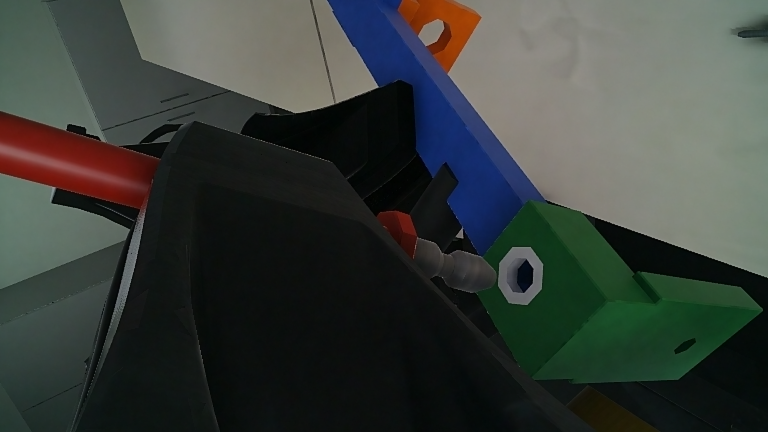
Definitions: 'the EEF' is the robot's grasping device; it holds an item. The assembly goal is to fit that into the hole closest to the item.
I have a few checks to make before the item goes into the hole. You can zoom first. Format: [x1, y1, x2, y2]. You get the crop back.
[360, 110, 670, 420]
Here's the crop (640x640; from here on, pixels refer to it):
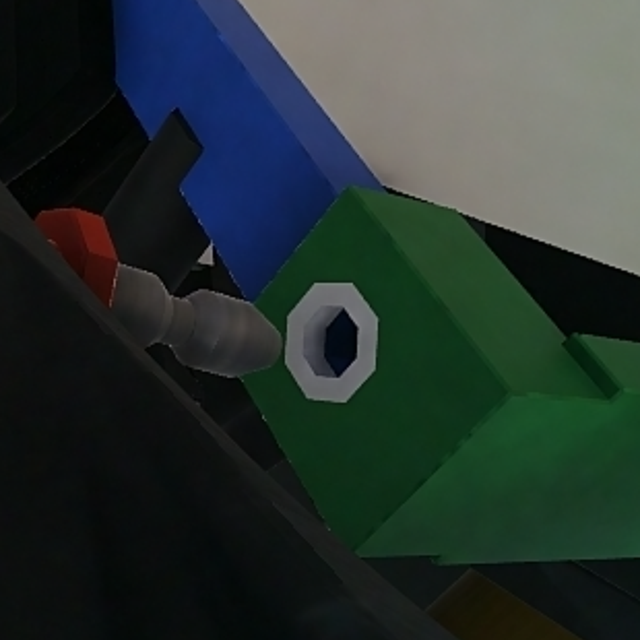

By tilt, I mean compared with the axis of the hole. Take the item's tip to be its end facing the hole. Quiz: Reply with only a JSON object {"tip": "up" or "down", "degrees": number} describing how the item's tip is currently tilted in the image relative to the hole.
{"tip": "down", "degrees": 7.0}

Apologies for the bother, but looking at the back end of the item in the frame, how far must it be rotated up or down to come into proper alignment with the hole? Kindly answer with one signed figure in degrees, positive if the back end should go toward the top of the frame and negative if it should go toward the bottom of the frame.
-7.0°

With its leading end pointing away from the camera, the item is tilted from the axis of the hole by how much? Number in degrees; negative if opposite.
-6.1

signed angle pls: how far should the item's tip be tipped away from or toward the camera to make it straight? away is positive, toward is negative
+6.1°

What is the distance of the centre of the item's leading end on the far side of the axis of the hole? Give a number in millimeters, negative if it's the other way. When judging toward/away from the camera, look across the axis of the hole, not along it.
-9.2
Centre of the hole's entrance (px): (330, 341)
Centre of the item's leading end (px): (270, 348)
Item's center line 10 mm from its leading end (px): (169, 320)
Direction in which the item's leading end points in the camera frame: [0.85, 0.26, 0.46]

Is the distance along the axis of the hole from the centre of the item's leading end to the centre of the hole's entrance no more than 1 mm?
No
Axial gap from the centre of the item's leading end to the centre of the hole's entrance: 17.2 mm
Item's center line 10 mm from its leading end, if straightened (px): (175, 337)
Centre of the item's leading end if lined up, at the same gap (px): (193, 324)
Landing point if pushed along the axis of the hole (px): (410, 364)
